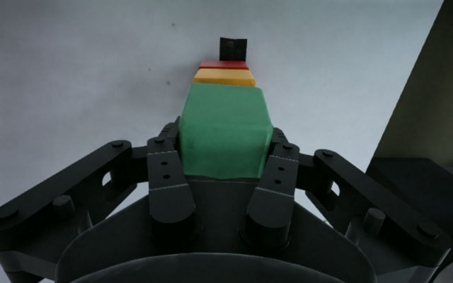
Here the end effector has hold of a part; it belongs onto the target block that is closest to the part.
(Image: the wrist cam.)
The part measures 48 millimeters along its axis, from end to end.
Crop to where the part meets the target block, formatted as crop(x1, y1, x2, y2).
crop(170, 40, 320, 190)
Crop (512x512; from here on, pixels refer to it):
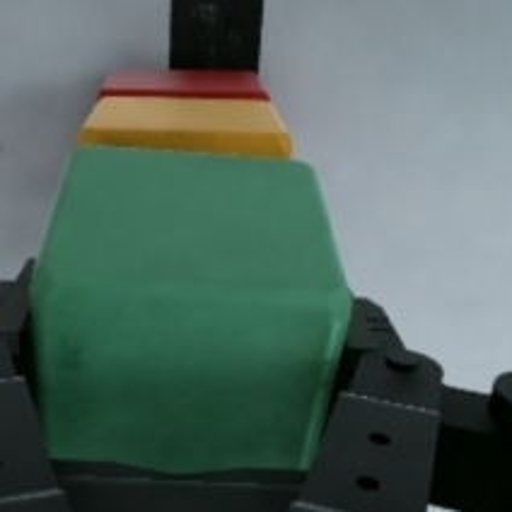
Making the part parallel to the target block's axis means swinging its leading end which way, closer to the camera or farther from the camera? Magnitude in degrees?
11.9° farther
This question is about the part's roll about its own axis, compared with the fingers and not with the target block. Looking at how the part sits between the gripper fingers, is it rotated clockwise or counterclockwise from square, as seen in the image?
Clockwise
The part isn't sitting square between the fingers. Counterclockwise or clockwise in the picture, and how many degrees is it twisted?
Clockwise, 1.7°
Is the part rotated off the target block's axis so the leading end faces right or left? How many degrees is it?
0.3° right
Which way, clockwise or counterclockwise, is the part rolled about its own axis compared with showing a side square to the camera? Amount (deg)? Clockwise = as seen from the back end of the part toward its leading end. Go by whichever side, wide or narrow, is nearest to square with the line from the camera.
3.0° clockwise
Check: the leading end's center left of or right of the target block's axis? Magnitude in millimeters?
1 mm right
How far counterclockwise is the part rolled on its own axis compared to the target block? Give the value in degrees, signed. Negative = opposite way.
-2.8
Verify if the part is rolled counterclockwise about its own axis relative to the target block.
no
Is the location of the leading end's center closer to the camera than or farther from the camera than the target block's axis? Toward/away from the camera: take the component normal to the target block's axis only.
closer
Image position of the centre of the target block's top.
[183, 237]
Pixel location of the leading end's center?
[185, 255]
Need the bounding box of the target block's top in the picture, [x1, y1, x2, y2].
[77, 131, 293, 331]
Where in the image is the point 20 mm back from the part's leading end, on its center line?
[184, 311]
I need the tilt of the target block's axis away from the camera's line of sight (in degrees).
18.7
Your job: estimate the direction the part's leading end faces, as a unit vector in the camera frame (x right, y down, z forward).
[0.00, -0.62, 0.78]
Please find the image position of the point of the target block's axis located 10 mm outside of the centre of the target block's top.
[182, 252]
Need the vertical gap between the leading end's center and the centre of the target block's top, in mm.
18
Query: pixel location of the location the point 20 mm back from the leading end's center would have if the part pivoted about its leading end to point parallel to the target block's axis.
[185, 292]
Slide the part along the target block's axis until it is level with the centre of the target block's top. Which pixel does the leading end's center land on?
[186, 229]
